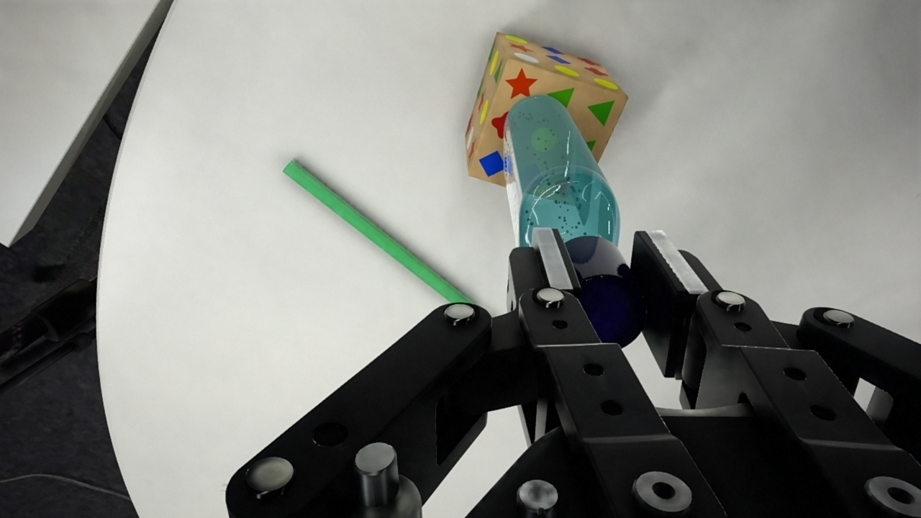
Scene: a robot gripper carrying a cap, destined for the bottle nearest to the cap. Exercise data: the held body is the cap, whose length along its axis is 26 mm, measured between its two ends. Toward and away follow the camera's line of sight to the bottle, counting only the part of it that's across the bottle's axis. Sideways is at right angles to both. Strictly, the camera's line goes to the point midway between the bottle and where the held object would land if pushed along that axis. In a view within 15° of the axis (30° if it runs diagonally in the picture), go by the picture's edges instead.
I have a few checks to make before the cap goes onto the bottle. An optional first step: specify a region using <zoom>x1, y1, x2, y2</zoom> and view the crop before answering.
<zoom>480, 180, 680, 380</zoom>
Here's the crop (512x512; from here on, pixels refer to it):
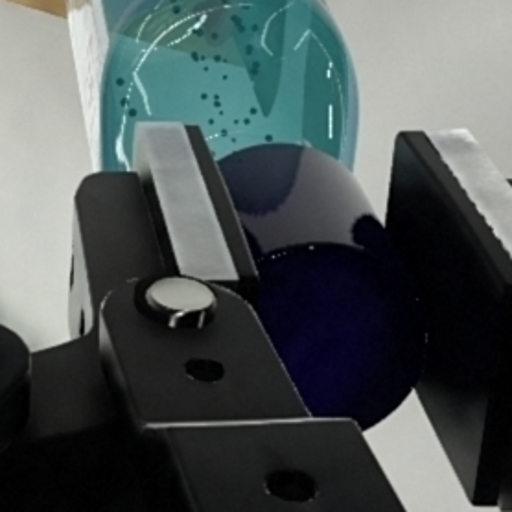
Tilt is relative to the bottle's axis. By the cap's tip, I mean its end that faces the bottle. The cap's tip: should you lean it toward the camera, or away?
toward
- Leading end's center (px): (271, 233)
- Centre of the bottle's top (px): (240, 194)
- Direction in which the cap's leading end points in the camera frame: [0.04, -0.42, 0.91]
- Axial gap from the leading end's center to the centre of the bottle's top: 0.009 m
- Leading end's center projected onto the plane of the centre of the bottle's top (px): (257, 190)
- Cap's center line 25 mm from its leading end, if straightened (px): (316, 367)
